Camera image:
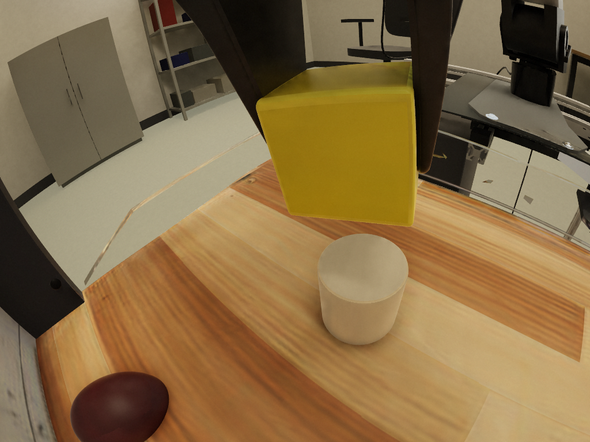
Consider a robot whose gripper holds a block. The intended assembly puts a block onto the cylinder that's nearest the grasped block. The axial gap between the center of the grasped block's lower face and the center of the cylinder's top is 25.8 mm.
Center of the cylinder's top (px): x=363, y=263
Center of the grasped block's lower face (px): x=361, y=186
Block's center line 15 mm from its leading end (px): x=354, y=133
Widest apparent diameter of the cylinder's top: 92 px
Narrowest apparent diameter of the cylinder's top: 69 px
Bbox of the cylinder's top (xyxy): [317, 232, 409, 302]
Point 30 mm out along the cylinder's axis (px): x=367, y=180
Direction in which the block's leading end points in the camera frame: [0.23, 0.74, 0.63]
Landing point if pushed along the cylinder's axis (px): x=359, y=254
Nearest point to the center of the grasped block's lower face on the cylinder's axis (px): x=366, y=194
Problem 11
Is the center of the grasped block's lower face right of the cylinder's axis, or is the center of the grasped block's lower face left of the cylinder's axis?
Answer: Left
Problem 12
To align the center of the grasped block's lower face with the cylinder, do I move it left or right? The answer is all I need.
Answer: Right
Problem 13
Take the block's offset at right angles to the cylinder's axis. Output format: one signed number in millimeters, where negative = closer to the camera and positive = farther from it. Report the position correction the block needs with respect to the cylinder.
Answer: -3.7
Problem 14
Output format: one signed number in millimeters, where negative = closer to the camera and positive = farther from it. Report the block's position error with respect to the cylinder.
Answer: 3.7
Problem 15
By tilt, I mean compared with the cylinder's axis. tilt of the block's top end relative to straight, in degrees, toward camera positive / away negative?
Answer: +2°
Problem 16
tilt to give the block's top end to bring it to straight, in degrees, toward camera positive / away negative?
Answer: -2°
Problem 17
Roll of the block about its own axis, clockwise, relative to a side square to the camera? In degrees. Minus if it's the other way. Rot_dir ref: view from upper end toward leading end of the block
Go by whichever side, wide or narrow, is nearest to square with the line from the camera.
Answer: +16
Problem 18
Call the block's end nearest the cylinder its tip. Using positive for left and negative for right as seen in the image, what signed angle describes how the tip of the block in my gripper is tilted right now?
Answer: -6°
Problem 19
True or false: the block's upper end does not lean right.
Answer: true
